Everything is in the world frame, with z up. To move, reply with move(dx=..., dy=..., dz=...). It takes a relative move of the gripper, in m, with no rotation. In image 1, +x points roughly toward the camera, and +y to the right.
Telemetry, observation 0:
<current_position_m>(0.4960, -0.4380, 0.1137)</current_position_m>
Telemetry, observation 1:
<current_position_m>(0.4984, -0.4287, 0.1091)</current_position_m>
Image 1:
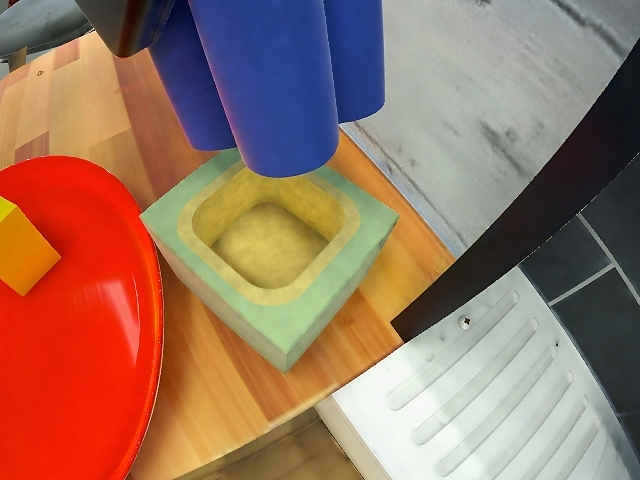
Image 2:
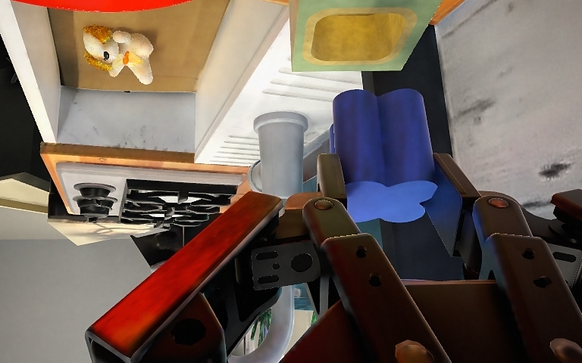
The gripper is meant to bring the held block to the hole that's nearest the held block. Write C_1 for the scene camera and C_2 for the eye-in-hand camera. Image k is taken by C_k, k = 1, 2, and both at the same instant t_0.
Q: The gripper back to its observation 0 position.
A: move(dx=-0.0024, dy=-0.0093, dz=0.0046)
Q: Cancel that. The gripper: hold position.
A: move(dx=0.0000, dy=0.0000, dz=0.0000)
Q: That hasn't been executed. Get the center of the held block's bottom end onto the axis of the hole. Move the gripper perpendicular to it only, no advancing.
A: move(dx=0.0037, dy=-0.0034, dz=0.0000)
